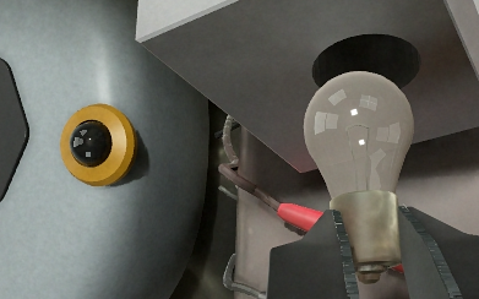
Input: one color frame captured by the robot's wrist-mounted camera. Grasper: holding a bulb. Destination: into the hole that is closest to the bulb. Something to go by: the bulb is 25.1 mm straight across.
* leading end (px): [354, 76]
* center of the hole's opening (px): [365, 69]
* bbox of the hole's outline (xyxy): [312, 34, 420, 99]
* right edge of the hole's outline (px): [421, 63]
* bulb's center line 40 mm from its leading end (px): [366, 245]
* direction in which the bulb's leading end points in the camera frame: [-0.05, -0.98, 0.18]
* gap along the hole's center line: 3.1 mm
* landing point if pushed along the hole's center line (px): [353, 65]
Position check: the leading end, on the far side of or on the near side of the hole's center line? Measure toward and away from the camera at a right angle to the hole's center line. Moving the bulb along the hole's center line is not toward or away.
near side
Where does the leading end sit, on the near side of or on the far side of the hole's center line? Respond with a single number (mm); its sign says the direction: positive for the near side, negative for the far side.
2.2
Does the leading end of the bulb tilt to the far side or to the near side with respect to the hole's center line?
near side
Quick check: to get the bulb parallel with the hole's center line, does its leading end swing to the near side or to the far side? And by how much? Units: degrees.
far side, 9.6°
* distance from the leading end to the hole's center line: 3.5 mm
